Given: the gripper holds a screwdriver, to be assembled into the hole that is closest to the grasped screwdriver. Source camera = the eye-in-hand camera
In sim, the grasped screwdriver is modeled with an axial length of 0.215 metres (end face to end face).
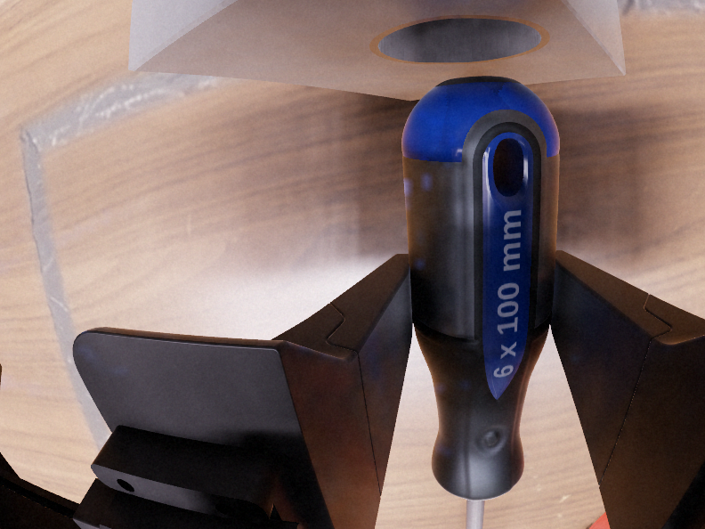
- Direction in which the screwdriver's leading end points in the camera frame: [-0.05, -0.96, -0.29]
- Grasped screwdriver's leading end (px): (478, 76)
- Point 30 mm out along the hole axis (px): (468, 183)
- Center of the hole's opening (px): (460, 44)
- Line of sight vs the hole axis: 74°
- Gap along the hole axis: 7 mm

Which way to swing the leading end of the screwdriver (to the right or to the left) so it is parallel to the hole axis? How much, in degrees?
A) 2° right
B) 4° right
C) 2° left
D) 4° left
C

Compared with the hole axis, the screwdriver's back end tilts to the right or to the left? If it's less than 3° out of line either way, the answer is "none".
none
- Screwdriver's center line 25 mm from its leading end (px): (481, 191)
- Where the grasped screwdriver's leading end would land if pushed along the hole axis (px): (476, 43)

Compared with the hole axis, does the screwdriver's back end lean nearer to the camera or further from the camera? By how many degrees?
9° further

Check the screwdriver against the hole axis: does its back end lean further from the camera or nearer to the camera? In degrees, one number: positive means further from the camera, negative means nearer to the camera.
9
